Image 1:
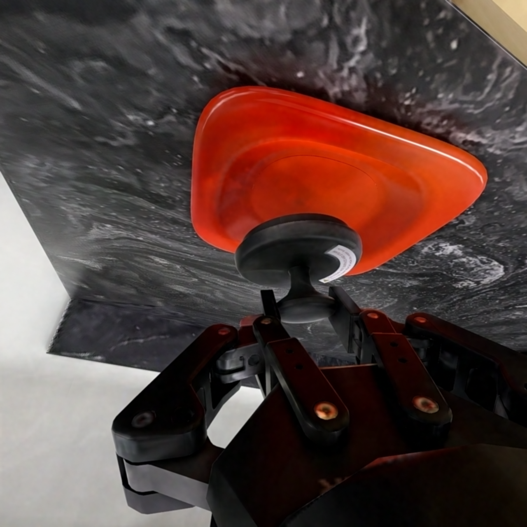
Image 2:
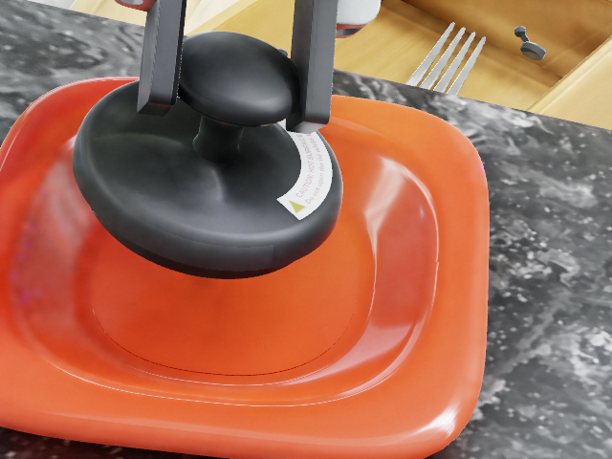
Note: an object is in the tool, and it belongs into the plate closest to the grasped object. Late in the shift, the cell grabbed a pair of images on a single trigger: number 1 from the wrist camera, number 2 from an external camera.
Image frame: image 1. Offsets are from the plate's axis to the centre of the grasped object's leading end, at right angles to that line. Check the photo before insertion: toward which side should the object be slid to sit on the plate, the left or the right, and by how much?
The right, 7 mm
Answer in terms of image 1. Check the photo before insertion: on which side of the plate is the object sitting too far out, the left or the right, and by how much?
The left, 7 mm
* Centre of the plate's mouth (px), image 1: (309, 221)
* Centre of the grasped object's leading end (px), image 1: (295, 244)
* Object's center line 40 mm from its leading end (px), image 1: (303, 307)
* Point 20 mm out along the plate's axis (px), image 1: (306, 248)
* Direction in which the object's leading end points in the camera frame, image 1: [-0.07, -0.90, 0.42]
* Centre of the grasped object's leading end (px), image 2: (203, 195)
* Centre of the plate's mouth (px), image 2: (226, 238)
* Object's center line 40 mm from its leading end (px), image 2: (234, 81)
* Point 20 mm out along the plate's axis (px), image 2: (227, 185)
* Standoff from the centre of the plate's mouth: 18 mm
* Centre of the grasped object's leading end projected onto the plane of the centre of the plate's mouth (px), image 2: (203, 241)
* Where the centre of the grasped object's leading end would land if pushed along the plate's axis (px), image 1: (298, 220)
